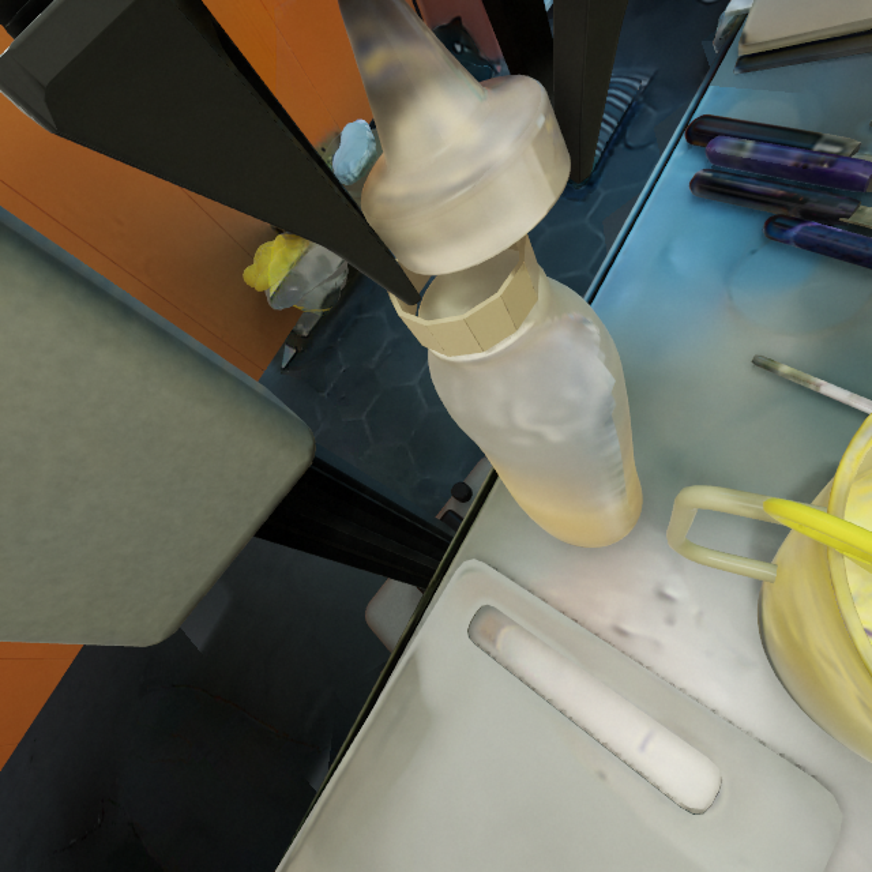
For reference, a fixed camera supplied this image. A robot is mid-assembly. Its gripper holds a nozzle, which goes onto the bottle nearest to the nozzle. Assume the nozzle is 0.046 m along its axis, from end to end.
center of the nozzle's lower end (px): (479, 209)
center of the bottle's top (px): (453, 262)
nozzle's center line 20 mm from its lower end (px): (439, 124)
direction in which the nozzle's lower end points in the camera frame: [0.47, 0.52, 0.71]
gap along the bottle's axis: 11 mm
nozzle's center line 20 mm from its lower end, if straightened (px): (445, 130)
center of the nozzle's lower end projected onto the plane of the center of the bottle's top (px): (494, 244)

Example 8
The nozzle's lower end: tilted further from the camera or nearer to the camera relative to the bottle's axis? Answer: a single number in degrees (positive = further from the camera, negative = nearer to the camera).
-10
